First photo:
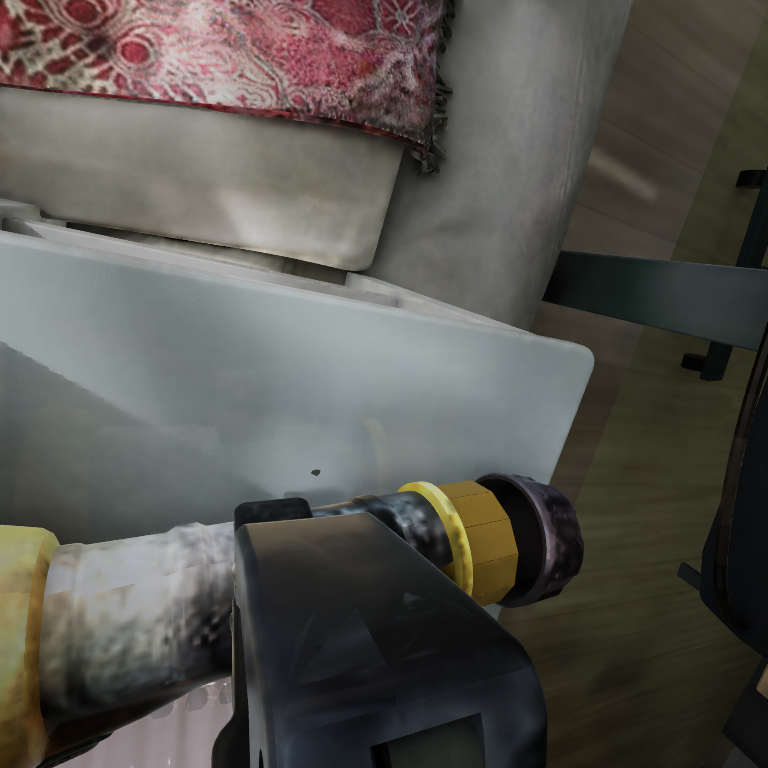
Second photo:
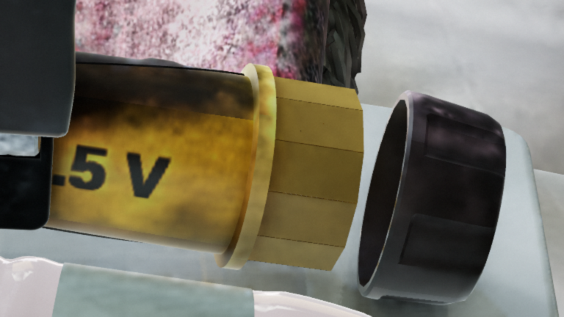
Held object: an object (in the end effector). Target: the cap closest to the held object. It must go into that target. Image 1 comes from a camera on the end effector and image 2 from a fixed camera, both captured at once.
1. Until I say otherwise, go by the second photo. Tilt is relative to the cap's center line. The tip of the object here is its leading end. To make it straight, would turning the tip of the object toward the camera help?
Yes
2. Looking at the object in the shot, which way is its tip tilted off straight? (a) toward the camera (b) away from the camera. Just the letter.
b
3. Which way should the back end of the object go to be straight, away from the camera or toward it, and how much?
Away from the camera, 7 degrees.
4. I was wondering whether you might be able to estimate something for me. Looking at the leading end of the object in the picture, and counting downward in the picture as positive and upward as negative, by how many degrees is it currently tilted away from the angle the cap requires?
-4°
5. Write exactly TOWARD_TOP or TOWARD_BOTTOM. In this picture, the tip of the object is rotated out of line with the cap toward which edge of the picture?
TOWARD_TOP
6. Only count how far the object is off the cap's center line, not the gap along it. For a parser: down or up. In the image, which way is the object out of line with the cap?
up
